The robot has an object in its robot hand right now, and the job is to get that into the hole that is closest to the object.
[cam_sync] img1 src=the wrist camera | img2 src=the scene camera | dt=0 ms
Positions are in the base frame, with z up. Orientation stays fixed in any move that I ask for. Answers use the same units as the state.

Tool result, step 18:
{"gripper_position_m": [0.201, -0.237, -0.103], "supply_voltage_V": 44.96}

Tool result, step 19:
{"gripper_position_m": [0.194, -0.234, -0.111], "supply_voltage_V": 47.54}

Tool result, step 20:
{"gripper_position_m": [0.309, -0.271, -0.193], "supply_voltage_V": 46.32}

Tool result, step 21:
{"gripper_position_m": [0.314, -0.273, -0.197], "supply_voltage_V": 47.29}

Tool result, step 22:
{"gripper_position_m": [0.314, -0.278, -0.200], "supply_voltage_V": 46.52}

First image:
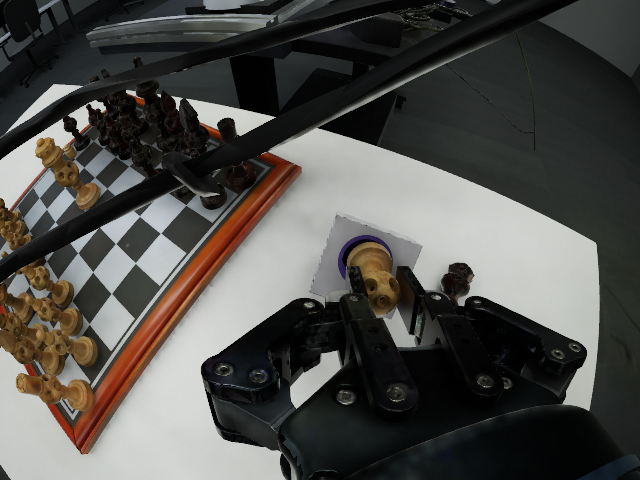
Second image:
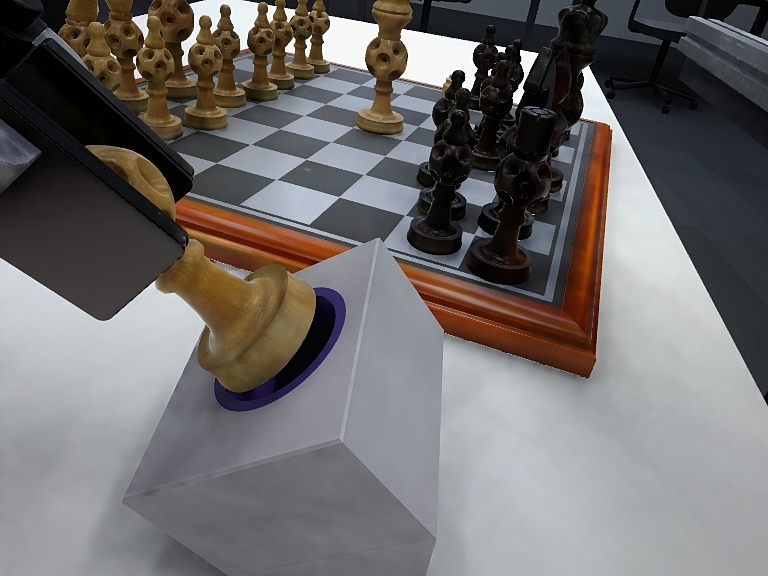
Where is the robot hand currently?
[0.314, -0.278, -0.200]
